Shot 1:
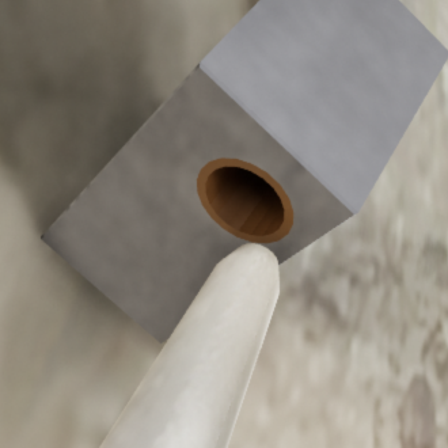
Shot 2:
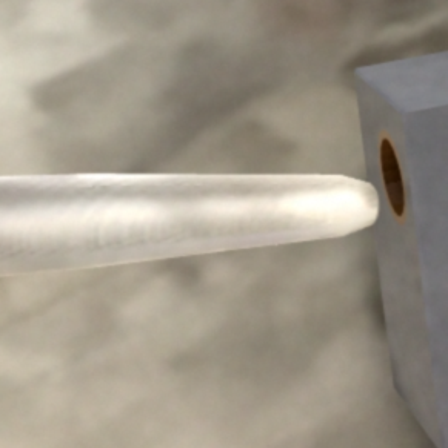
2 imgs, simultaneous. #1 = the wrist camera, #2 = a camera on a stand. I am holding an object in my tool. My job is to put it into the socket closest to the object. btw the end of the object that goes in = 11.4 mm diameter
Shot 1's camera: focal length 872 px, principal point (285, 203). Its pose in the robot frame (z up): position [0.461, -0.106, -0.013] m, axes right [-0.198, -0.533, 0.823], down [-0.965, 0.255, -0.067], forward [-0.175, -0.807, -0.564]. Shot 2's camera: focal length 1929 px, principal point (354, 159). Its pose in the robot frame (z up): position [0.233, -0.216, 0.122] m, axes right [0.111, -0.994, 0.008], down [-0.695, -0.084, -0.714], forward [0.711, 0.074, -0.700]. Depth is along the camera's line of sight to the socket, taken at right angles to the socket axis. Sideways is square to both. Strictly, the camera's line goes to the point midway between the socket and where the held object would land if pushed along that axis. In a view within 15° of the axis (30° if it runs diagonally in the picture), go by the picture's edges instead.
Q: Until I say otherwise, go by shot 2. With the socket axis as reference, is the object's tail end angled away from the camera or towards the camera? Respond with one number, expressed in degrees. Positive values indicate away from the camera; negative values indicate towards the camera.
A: -6
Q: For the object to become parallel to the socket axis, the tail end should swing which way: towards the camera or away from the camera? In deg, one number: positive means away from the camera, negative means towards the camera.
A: 6
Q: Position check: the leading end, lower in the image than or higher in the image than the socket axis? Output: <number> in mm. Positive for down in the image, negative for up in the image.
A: 3.4
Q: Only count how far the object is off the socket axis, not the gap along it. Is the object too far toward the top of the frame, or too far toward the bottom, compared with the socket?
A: Too far toward the bottom
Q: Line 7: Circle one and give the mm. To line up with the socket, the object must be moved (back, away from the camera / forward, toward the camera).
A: Back, away from the camera, 5.7 mm
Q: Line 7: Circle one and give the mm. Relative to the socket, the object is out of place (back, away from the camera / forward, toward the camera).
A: Forward, toward the camera, 5.7 mm
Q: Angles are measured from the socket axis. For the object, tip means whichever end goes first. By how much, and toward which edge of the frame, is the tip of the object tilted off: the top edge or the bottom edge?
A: 8° toward the bottom edge
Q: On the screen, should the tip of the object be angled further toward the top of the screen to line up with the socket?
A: Yes
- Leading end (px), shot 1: (257, 258)
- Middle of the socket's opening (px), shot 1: (244, 202)
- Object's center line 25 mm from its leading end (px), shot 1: (193, 391)
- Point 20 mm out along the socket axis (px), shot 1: (172, 300)
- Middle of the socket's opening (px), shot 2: (392, 177)
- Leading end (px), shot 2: (374, 203)
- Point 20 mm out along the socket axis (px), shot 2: (265, 202)
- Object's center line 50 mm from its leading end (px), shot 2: (38, 221)
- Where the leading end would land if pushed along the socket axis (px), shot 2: (404, 197)
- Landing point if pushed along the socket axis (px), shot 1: (272, 236)
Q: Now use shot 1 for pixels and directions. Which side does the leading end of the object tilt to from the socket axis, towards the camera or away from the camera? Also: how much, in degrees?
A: Away, 9 degrees
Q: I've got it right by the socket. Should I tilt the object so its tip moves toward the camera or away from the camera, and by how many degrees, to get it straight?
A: Tip toward the camera, 9°
